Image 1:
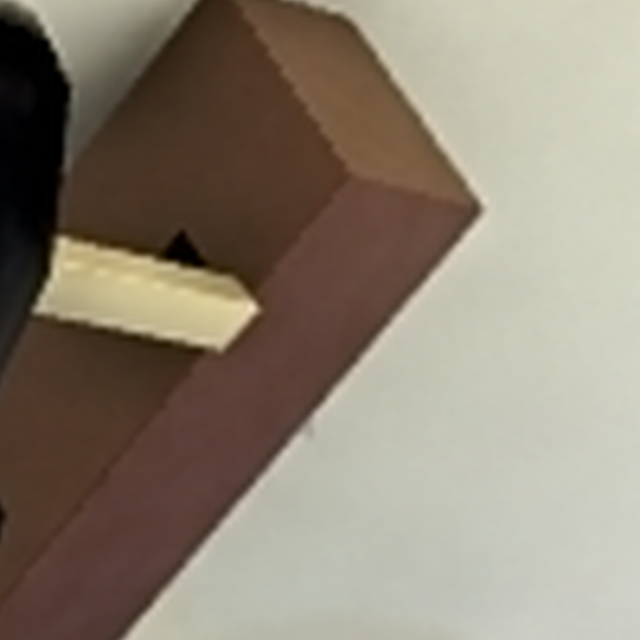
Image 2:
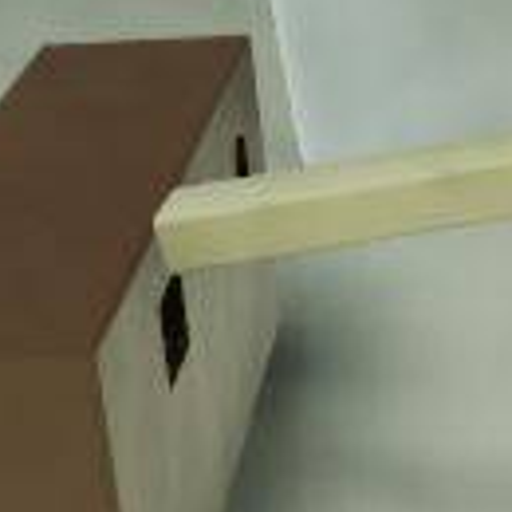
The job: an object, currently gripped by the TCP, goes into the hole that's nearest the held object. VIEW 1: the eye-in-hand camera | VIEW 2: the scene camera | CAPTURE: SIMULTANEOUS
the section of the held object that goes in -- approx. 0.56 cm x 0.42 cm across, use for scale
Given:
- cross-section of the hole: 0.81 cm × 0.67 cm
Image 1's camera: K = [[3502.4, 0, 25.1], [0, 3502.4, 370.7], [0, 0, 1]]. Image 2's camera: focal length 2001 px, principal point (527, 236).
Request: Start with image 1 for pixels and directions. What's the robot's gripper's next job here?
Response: Tilt the object's rear end 12° away from the camera, pivoting on its leading end. Turn it 2° clockwise, as seen from its rear end. Shift the object 2 mm up in the image and 10 mm away from the camera. Then push it straight in.
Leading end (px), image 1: (227, 313)
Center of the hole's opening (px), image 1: (173, 282)
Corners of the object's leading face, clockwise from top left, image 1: (233, 275), (259, 307), (221, 350), (195, 319)
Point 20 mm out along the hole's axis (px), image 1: (14, 247)
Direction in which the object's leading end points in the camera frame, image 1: [0.60, 0.10, 0.80]
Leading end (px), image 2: (173, 231)
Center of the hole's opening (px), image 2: (174, 325)
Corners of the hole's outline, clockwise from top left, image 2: (178, 259), (189, 343), (170, 393), (158, 306)
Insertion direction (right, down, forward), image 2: [-1.00, 0.05, 0.03]
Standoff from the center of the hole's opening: 2 mm
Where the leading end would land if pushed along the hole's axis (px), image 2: (147, 233)
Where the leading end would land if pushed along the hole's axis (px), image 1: (240, 316)
